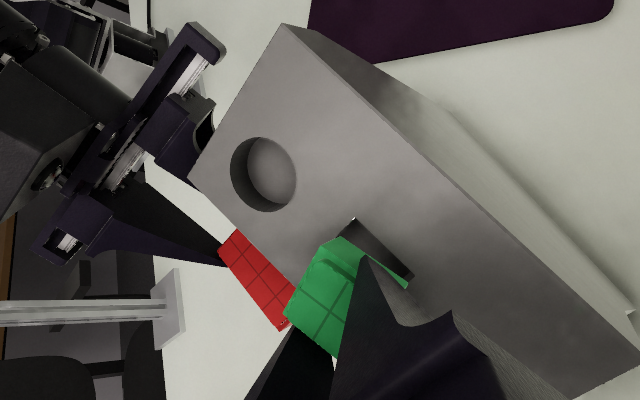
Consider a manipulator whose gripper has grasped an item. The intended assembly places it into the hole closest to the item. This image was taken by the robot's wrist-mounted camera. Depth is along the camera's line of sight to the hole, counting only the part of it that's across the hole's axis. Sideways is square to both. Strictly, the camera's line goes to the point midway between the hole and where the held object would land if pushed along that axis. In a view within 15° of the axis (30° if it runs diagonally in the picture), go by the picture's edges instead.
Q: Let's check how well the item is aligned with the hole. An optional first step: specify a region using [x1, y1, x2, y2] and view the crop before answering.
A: [300, 150, 530, 380]
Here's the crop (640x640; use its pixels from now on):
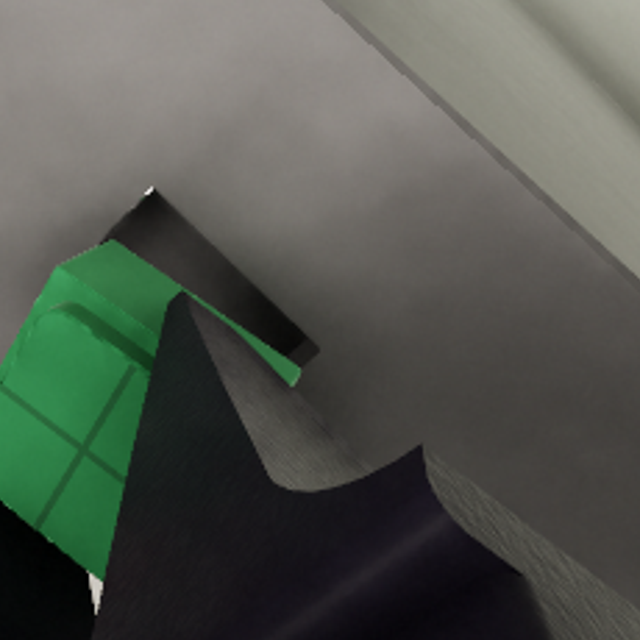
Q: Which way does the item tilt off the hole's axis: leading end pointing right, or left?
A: Right
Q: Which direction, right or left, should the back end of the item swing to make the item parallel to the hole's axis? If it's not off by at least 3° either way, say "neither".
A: Right
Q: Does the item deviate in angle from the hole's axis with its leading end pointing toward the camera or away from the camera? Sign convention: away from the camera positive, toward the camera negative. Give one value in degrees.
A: 8
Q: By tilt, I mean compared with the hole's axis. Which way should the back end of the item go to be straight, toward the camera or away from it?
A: Away from the camera, by 8°.
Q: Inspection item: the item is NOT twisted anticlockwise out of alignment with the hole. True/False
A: False
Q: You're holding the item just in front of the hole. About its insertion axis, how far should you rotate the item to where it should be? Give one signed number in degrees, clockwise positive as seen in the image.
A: +14°
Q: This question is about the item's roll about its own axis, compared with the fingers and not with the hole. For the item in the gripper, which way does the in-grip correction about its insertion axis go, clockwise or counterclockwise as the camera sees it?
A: clockwise
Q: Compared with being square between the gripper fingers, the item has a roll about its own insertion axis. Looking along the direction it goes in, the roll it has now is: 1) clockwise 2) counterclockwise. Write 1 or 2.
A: 2
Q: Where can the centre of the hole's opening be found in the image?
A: (163, 336)
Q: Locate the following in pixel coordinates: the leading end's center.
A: (149, 391)
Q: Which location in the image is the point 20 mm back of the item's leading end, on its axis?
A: (96, 438)
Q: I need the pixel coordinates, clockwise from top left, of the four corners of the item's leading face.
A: (110, 237), (303, 369), (187, 546), (11, 411)
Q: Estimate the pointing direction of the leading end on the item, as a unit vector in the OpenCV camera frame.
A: [0.41, -0.09, 0.91]
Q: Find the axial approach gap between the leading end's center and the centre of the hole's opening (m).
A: 0.0142 m
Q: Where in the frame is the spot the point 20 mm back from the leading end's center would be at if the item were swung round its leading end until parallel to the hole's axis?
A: (97, 465)
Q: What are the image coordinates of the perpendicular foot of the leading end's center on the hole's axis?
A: (131, 378)
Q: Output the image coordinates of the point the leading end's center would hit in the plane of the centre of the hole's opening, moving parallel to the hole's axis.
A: (179, 348)
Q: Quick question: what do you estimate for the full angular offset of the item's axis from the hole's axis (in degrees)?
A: 10°
